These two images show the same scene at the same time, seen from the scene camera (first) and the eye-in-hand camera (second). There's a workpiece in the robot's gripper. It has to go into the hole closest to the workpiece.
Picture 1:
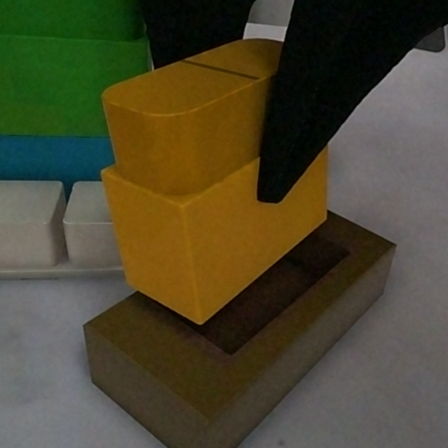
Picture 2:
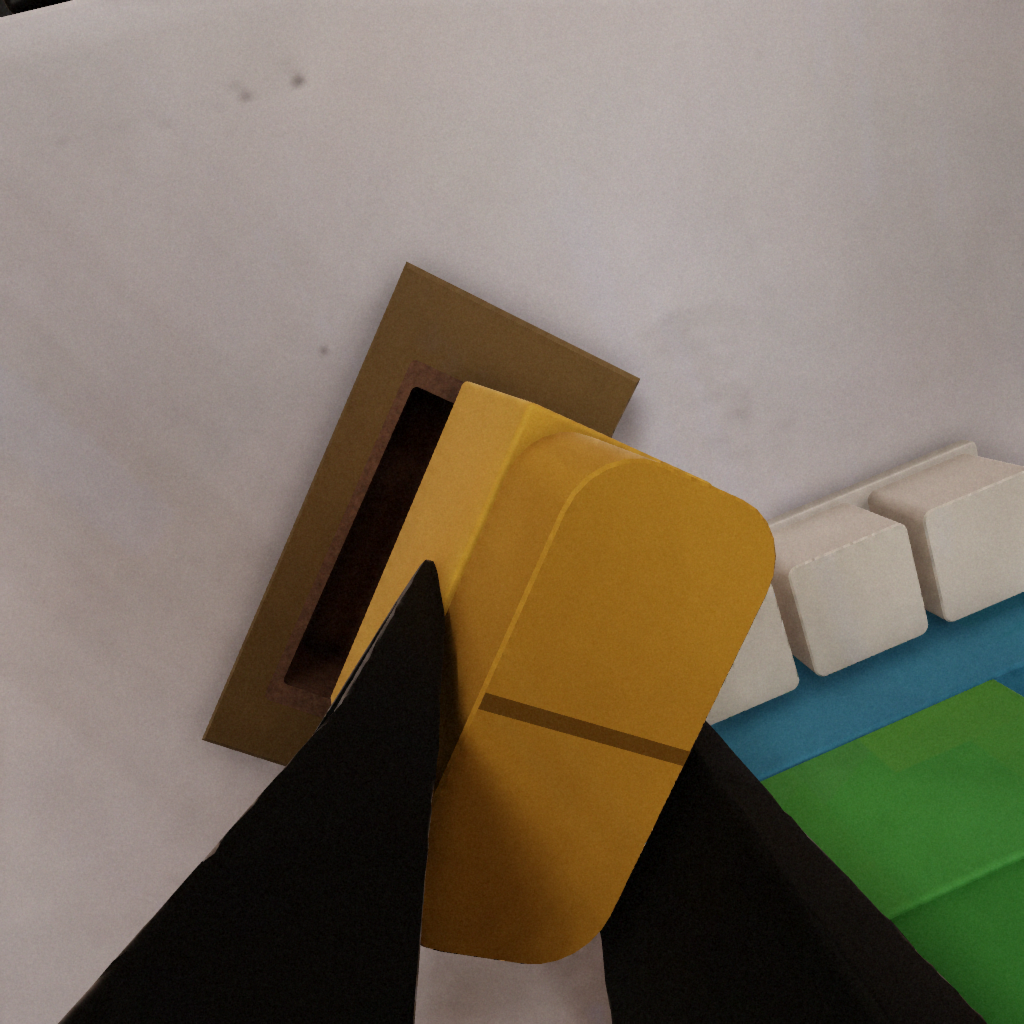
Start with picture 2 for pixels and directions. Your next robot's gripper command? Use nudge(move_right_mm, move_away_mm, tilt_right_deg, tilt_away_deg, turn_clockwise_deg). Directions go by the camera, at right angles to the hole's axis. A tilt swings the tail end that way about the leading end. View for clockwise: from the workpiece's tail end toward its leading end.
nudge(-8.7, 1.5, -7, -1, 1)
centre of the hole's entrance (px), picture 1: (260, 274)
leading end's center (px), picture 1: (235, 249)
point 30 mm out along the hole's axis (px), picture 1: (268, 198)
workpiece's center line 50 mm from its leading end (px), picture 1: (220, 96)
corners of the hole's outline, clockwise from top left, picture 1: (152, 301), (282, 215), (351, 252), (230, 356)
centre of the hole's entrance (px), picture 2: (422, 569)
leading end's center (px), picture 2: (470, 570)
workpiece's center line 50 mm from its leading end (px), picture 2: (565, 699)
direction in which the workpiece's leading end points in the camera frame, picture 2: [-0.28, -0.23, 0.93]
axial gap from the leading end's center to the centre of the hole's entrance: 10.8 mm
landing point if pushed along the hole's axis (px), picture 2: (464, 553)
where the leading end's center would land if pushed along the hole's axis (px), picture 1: (233, 274)
